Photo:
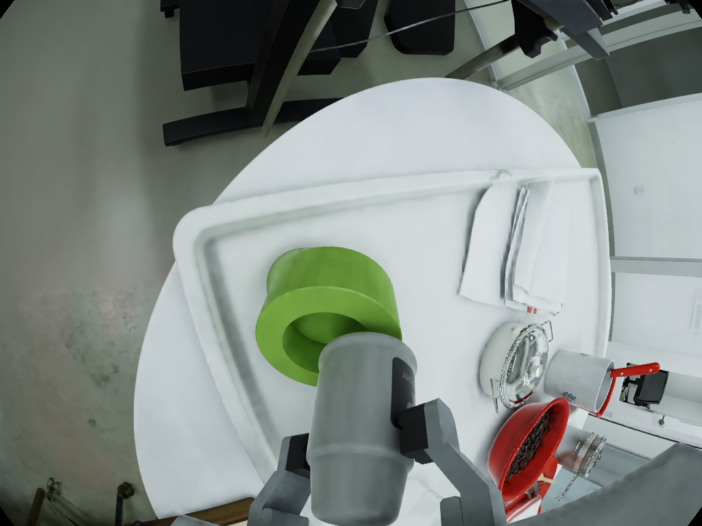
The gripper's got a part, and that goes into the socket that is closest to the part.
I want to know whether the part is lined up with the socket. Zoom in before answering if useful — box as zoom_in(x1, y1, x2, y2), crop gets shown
zoom_in(230, 206, 550, 526)
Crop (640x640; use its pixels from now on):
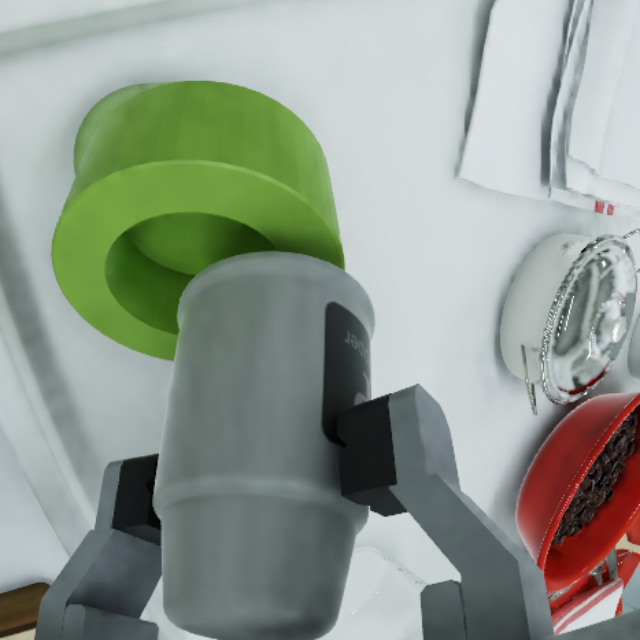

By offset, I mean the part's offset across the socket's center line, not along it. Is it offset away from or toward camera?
Toward

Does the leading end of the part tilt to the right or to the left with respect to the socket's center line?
Right

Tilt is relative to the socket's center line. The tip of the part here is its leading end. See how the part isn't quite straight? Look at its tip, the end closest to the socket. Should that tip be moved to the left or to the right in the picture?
Left

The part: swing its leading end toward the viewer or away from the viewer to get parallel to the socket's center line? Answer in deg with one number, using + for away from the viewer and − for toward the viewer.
-1

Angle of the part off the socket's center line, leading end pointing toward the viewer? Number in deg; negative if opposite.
-1
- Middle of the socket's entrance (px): (196, 281)
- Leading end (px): (276, 320)
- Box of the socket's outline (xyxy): [104, 212, 289, 337]
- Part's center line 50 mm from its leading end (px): (259, 519)
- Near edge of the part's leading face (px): (283, 249)
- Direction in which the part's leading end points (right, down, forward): [0.10, -0.49, 0.87]
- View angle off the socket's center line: 47°
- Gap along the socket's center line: 13.1 mm
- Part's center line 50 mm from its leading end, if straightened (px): (282, 522)
